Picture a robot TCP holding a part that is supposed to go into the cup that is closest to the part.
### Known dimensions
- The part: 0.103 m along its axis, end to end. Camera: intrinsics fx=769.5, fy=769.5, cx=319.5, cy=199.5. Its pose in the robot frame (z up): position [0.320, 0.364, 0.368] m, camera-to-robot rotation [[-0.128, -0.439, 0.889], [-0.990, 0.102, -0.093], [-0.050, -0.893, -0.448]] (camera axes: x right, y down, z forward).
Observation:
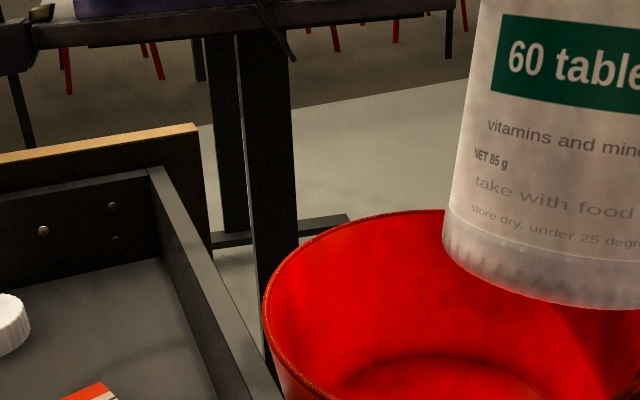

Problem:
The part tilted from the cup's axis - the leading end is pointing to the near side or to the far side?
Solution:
Near side
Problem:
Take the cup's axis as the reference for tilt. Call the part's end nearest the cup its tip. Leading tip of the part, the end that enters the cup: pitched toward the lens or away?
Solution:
Toward the lens
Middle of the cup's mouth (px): (451, 300)
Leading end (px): (555, 268)
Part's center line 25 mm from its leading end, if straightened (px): (565, 168)
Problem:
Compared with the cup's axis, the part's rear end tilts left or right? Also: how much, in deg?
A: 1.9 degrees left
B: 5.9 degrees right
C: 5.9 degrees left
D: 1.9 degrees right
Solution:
B
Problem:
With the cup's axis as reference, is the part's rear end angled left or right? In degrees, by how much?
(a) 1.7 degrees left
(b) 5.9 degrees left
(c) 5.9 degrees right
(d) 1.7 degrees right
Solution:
c
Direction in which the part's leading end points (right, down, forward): [-0.11, 0.96, 0.26]
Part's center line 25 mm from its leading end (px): (576, 162)
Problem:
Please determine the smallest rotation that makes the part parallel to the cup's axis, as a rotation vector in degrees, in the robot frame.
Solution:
[-10, -10, 0]
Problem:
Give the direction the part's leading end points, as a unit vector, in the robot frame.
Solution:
[-0.18, 0.18, -0.97]
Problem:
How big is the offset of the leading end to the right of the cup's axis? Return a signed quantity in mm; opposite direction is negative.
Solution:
23.4
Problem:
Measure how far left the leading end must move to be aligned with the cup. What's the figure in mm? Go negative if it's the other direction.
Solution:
23.4
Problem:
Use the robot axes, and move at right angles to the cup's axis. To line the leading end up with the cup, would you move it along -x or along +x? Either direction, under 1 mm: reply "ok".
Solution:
+x
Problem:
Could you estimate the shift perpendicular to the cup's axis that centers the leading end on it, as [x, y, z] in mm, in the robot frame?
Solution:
[10.3, 21.1, 0.0]
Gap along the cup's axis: 12.5 mm
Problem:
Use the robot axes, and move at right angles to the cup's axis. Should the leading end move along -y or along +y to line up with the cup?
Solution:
+y
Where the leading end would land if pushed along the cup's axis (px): (550, 314)
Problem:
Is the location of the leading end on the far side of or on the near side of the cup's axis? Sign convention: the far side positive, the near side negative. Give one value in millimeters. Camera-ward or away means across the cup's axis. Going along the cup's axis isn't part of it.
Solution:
-2.0
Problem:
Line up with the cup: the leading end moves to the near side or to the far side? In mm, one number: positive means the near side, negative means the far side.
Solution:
-2.0
